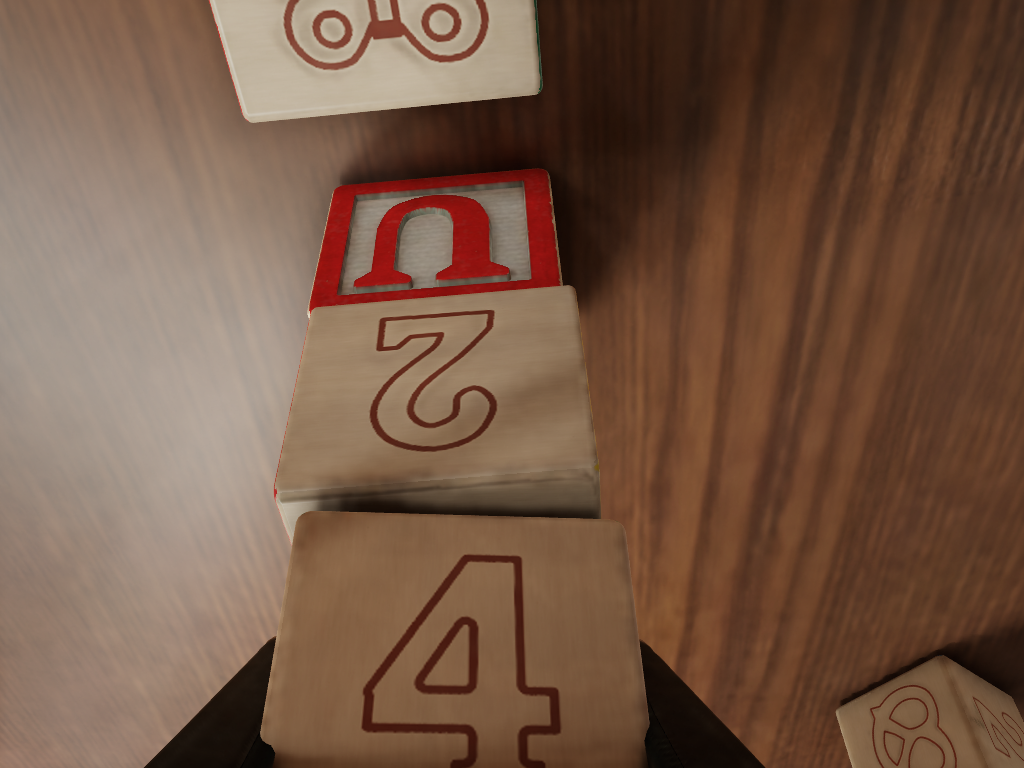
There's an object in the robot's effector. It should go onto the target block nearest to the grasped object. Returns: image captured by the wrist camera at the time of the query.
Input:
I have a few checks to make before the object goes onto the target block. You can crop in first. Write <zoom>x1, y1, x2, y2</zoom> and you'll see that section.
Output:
<zoom>220, 228, 760, 768</zoom>
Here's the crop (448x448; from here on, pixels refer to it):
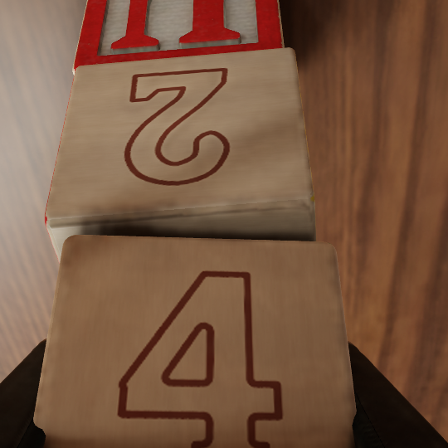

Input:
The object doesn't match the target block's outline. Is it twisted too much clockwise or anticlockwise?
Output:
clockwise

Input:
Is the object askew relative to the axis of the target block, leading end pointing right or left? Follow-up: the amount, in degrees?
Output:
0 degrees

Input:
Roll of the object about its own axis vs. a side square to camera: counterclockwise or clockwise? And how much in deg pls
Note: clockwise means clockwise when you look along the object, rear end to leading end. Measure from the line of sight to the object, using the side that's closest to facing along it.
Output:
Clockwise, 1 degree

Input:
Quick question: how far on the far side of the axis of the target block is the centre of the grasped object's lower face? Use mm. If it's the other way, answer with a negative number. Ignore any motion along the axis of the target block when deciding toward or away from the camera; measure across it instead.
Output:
1.5

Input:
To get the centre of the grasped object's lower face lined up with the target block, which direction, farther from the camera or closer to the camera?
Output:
Closer

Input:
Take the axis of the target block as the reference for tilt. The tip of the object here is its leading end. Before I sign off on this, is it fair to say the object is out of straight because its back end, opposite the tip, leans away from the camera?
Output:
Yes

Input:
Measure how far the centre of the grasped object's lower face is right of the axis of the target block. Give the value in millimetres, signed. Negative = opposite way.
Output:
0.4

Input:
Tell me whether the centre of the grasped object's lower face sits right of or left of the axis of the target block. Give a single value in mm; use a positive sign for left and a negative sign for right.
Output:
-0.4
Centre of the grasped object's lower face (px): [197, 309]
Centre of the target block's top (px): [194, 292]
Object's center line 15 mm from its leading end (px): [194, 430]
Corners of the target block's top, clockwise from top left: [39, 220], [316, 198], [322, 352], [95, 369]
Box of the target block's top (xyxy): [39, 198, 322, 369]
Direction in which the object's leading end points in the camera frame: [-0.02, -0.71, 0.70]
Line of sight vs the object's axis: 58 degrees
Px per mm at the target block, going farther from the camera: 5.1
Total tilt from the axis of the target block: 4 degrees
